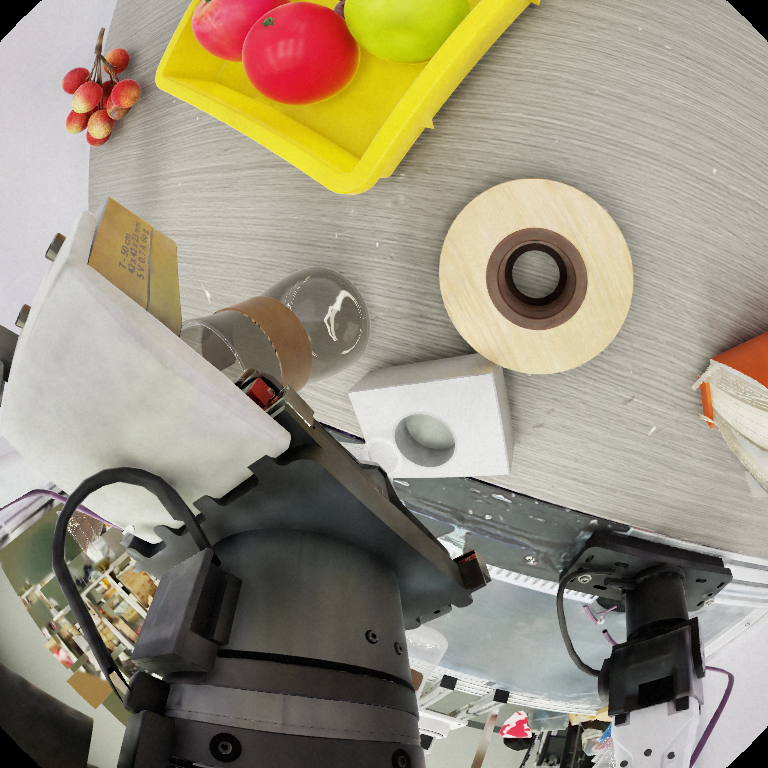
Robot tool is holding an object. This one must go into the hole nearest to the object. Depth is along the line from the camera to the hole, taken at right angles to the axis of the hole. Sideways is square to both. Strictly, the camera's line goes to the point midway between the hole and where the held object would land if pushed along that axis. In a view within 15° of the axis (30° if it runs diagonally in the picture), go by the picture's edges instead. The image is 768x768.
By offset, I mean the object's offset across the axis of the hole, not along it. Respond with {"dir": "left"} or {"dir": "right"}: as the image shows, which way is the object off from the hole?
{"dir": "left"}

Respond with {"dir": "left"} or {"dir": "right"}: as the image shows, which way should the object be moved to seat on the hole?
{"dir": "right"}

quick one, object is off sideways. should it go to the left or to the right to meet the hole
to the right

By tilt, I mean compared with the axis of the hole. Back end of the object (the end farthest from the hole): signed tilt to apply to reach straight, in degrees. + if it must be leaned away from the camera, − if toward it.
4.8°

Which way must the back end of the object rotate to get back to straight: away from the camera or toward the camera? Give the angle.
Away from the camera, 4.8°

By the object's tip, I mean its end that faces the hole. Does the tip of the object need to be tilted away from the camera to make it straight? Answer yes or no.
no

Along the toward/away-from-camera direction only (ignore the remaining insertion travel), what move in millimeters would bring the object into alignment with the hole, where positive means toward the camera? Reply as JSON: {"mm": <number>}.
{"mm": 26.3}

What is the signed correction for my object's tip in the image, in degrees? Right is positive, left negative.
-9.7°

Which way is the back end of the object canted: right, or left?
It's canted left.

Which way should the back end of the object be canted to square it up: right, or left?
It should be canted right.
